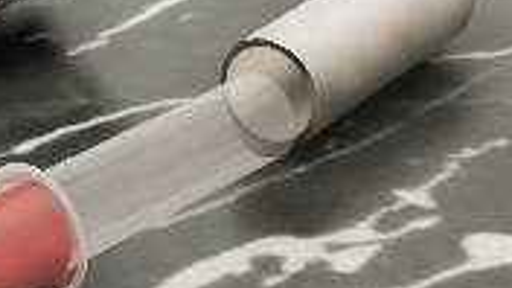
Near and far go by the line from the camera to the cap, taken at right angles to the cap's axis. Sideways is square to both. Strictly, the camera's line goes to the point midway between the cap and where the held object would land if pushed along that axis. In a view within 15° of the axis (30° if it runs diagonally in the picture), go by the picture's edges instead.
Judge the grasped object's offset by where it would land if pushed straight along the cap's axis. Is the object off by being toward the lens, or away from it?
Away from the lens, 1.2 mm.
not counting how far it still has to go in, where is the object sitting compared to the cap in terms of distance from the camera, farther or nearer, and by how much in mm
farther, 1.2 mm
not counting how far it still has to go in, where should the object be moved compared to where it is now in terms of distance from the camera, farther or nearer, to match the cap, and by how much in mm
nearer, 1.2 mm
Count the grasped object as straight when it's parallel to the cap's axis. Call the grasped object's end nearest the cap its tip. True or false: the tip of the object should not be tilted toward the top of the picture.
False
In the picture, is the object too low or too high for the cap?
It's too low in the picture.
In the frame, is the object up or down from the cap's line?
It's down from the line in the frame.
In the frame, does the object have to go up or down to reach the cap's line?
It has to go up in the frame.
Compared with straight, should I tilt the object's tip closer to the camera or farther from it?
Farther from the camera.
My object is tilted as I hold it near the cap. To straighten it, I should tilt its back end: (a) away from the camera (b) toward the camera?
b
